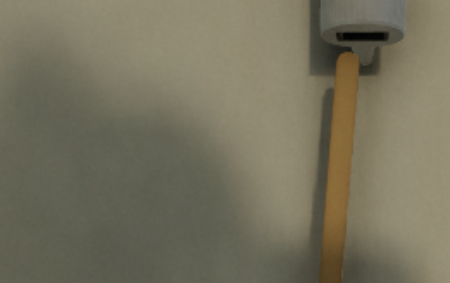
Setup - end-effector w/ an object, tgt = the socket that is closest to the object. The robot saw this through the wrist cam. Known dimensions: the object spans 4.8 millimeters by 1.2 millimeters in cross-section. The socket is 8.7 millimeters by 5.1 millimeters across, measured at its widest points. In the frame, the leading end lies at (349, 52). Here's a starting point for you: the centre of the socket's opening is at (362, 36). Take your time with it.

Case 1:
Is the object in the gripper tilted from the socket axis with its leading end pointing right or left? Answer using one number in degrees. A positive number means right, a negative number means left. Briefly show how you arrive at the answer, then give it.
Leading end at (349, 52)
30 mm back along its center line: (337, 200)
If it were straight, that would be at (346, 200)
The difference has a component of 9.1 px left
At about 4.71 px/mm, that's 9.1 / 4.71 = 1.9 mm
Its back end leans asin(1.9 / 30) = 4° that way, so its leading end points right
Final answer: 4
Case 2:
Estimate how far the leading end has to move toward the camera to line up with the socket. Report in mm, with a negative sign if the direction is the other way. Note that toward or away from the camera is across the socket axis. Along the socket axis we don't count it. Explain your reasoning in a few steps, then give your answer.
Leading end at (349, 52), socket at (362, 36)
Gap along the axis ≈ 3.0 mm
Pushed straight in, it lands at (349, 37)
Its miss has a component of 0.8 px away from the camera
Scale that way ≈ 1.42 px/mm
Offset = 0.8 / 1.42 = 0.6 mm
Final answer: 0.6
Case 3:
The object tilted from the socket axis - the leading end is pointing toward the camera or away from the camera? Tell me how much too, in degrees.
away, 4 degrees
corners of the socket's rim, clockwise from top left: (340, 32), (384, 32), (383, 40), (341, 40)
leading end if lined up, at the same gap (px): (362, 52)
